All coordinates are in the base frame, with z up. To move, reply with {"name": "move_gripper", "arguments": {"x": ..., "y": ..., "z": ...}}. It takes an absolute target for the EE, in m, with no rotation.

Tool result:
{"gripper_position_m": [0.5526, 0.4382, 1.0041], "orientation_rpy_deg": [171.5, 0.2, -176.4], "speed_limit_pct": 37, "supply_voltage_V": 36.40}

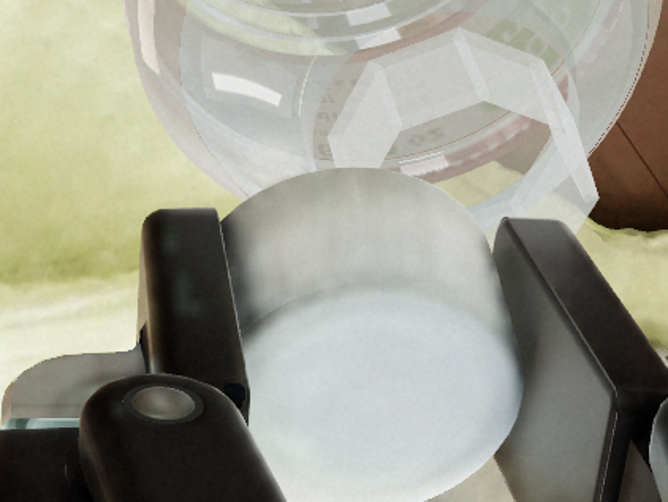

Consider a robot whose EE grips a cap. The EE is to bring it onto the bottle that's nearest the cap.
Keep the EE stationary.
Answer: {"name": "move_gripper", "arguments": {"x": 0.5526, "y": 0.4382, "z": 1.0041}}
